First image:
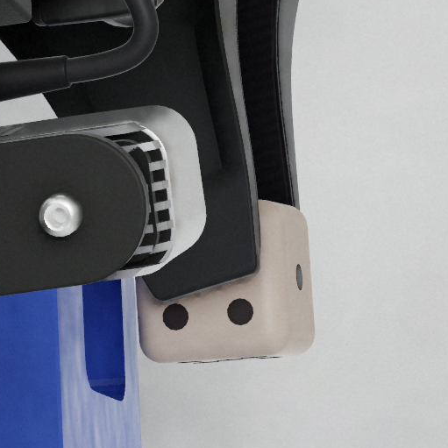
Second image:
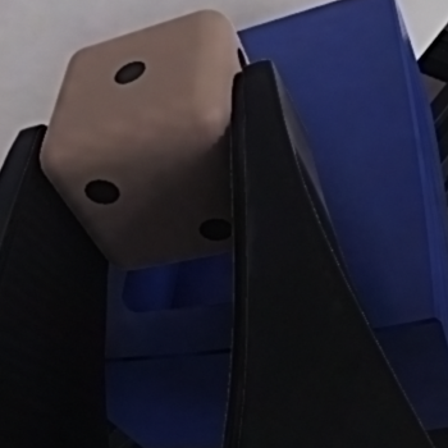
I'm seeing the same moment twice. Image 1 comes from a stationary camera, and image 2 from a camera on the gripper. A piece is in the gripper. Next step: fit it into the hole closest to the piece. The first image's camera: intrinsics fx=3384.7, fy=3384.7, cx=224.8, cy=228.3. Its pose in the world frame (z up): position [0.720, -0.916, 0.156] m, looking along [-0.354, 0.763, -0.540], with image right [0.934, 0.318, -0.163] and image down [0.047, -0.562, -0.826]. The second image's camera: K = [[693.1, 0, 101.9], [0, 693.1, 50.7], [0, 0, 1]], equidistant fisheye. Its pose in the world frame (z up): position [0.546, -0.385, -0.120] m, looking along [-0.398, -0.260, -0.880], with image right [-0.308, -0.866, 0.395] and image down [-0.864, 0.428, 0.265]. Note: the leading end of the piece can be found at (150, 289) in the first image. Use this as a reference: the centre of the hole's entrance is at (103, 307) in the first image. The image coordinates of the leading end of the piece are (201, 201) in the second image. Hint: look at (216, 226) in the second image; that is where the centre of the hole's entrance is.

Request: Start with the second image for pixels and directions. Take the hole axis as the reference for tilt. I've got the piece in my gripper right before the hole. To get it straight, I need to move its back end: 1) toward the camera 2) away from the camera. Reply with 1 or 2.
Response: 2
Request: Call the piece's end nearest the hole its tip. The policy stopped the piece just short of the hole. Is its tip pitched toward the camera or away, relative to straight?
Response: Its tip is pitched away from the camera.
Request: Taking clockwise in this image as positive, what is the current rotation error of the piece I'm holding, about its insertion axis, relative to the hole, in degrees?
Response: -5°
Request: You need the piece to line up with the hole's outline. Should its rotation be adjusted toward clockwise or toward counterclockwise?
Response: It should be adjusted toward clockwise.
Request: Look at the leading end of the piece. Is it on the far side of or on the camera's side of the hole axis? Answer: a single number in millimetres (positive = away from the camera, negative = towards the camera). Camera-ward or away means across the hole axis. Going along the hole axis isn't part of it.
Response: -3
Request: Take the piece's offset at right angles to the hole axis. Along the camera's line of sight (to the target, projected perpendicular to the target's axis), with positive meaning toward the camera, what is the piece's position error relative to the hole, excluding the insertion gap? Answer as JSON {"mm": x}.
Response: {"mm": 3}
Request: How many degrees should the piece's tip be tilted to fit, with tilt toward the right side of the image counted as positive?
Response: 3°
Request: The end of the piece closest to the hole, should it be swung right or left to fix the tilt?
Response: It should be swung right.
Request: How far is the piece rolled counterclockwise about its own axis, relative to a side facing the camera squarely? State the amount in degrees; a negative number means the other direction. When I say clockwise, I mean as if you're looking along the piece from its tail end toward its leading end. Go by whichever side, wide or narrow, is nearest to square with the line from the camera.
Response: -23
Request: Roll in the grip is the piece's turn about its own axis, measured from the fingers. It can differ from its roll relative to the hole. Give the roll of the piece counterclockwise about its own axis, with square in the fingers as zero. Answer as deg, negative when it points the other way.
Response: 2
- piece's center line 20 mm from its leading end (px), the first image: (248, 281)
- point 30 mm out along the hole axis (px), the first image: (252, 296)
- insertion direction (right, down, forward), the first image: [-0.98, 0.08, 0.18]
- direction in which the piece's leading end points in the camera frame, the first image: [-0.97, 0.08, 0.24]
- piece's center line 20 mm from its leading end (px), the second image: (156, 120)
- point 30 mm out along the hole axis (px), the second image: (143, 113)
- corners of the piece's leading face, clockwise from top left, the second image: (138, 164), (273, 130), (279, 247), (120, 278)
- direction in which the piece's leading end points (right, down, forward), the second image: [0.44, 0.77, 0.47]
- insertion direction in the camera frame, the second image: [0.49, 0.75, 0.44]
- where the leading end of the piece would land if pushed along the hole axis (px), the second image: (223, 235)
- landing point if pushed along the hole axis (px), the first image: (100, 292)
